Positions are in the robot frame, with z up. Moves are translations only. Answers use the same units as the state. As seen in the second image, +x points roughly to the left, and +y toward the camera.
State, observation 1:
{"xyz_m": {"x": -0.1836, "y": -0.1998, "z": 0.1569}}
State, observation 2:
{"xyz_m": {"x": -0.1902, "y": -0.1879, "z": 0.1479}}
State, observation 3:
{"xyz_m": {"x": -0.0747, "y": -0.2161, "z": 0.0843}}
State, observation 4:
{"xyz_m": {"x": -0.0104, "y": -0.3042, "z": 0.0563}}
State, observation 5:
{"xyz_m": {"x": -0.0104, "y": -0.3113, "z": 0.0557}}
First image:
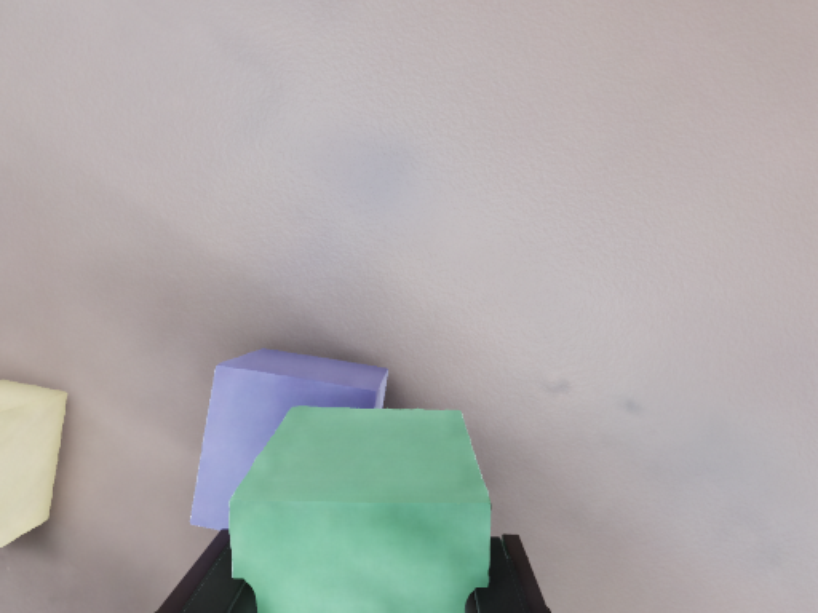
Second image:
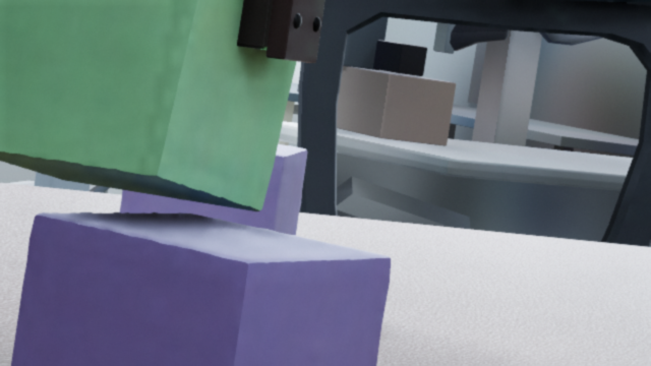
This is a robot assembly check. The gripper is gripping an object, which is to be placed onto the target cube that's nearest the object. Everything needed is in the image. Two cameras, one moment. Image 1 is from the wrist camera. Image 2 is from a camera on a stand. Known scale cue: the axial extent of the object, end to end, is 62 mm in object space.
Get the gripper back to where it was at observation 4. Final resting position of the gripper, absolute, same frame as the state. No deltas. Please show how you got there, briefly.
Now at {"x": -0.0104, "y": -0.3113, "z": 0.0557}
Move by {"x": 0.0000, "y": 0.0071, "z": 0.0006}
x: -0.0104 + 0.0000 = -0.0104
y: -0.3113 + 0.0071 = -0.3042
z: 0.0557 + 0.0006 = 0.0563
Answer: {"x": -0.0104, "y": -0.3042, "z": 0.0563}
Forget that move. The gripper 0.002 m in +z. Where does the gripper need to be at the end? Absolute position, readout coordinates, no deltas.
{"x": -0.0104, "y": -0.3113, "z": 0.0577}
